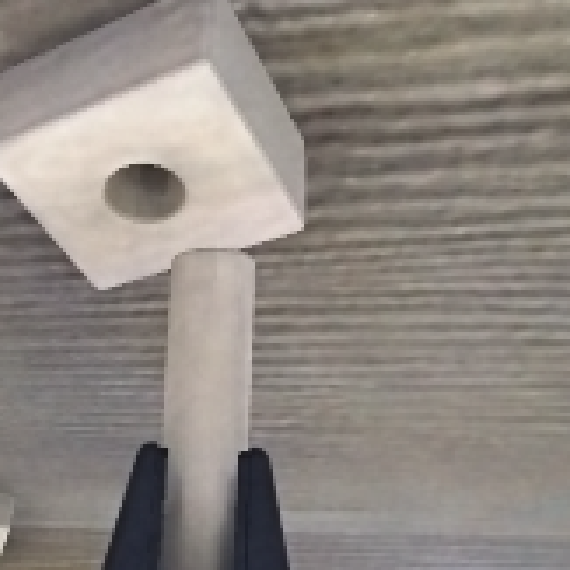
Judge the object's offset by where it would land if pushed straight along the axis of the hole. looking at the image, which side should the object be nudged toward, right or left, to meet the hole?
left
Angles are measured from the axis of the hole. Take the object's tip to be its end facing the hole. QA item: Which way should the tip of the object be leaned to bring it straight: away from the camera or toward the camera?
The tip should be leaned 25° away from the camera.
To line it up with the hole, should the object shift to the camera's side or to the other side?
the other side
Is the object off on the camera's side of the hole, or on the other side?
the camera's side
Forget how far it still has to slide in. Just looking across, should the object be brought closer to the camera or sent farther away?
farther away
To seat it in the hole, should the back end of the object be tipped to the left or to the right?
left
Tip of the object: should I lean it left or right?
Right.
